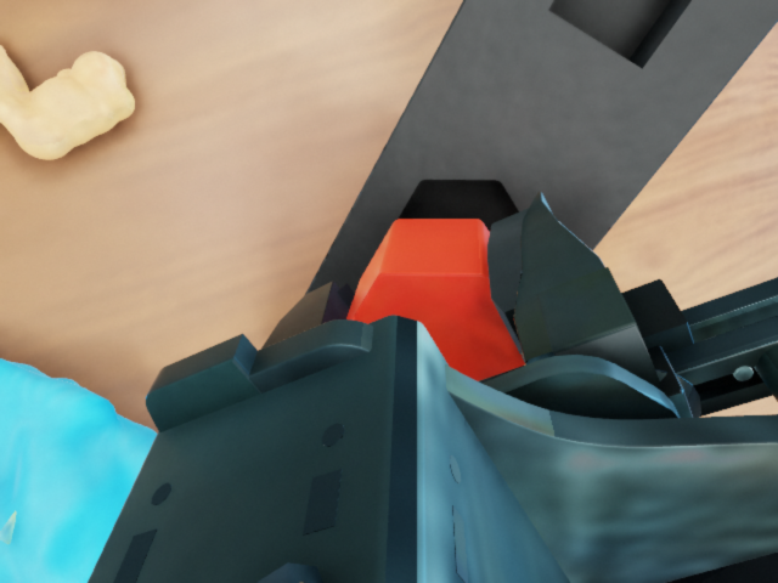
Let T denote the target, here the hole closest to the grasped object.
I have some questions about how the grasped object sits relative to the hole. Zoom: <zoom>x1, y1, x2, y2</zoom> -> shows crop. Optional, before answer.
<zoom>270, 10, 630, 370</zoom>
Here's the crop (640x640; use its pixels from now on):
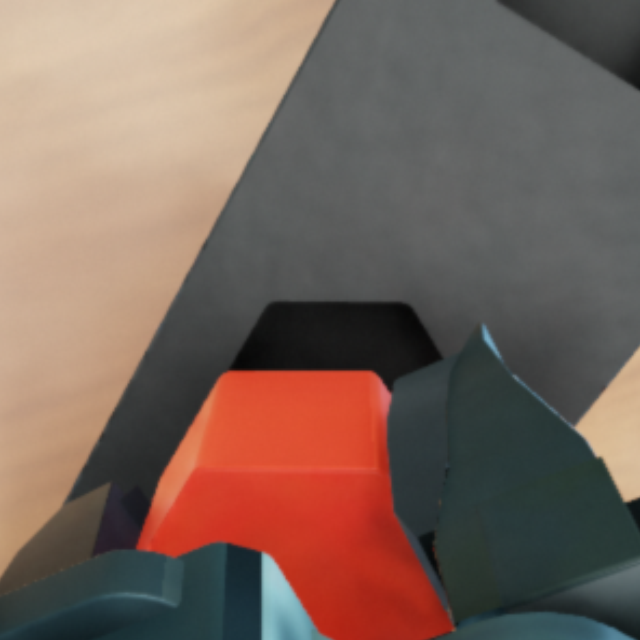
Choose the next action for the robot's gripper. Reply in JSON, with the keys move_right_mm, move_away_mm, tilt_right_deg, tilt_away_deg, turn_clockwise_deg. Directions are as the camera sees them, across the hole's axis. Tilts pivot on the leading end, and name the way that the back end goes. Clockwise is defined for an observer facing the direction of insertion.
{"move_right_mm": 2.9, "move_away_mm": -3.2, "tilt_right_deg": -4, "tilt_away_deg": 0, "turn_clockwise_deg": 0}
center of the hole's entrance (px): (338,413)
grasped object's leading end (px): (301,485)
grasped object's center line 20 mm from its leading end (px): (295,569)
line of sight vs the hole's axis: 22°
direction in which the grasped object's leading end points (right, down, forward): [0.11, -0.46, 0.88]
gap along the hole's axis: 17.2 mm
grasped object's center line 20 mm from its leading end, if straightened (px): (283,567)
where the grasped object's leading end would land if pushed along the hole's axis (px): (313,430)
